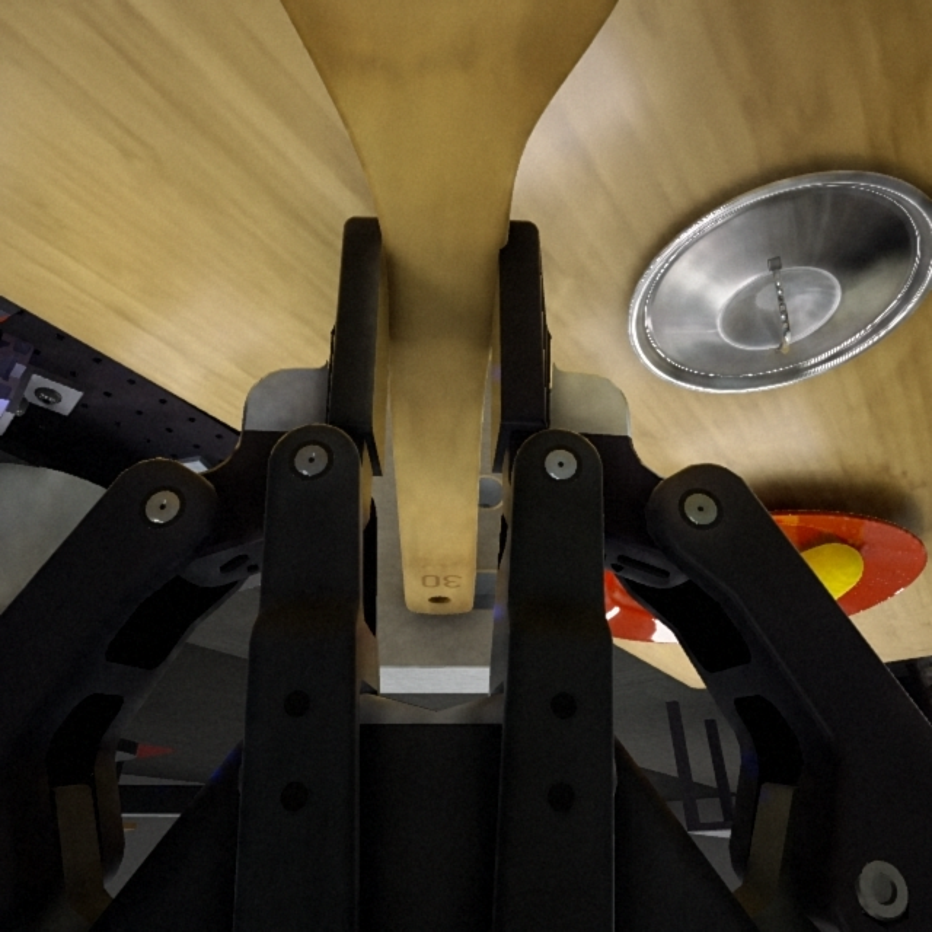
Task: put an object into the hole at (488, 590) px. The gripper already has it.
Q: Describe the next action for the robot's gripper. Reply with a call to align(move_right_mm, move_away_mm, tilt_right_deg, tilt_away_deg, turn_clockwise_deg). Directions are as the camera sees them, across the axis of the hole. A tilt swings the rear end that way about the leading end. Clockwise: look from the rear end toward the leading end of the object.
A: align(18.0, 6.7, 0, -1, 0)
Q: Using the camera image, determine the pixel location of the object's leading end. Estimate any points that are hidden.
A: [439, 603]
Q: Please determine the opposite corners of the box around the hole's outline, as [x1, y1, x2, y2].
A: [449, 572, 527, 609]
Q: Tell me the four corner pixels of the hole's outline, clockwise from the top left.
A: [450, 572], [525, 573], [527, 609], [449, 609]
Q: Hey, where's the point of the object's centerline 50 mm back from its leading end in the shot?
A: [439, 545]
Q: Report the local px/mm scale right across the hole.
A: 2.6
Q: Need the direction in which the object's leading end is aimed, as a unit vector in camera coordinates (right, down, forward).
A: [-0.03, 0.54, 0.84]
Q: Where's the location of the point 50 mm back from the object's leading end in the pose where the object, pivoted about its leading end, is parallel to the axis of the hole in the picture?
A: [438, 547]
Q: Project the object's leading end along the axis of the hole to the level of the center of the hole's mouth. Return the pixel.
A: [439, 604]
